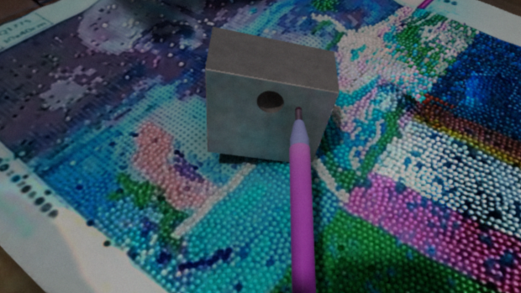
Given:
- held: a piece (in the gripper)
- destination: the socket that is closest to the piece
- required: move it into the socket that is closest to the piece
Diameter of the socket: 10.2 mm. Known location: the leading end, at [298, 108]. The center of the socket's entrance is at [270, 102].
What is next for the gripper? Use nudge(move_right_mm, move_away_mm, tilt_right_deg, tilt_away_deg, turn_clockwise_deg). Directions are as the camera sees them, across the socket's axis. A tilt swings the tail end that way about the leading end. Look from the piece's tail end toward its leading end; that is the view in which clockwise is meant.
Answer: nudge(-10.4, 3.4, 0, -11, 0)
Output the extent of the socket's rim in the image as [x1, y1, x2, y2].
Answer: [256, 90, 283, 112]
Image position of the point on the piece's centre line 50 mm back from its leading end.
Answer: [302, 242]
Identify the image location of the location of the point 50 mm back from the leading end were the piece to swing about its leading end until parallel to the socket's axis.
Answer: [302, 230]
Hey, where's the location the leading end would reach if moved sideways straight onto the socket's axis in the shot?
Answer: [270, 115]
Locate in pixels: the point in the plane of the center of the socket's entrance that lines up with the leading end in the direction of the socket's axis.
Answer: [298, 95]
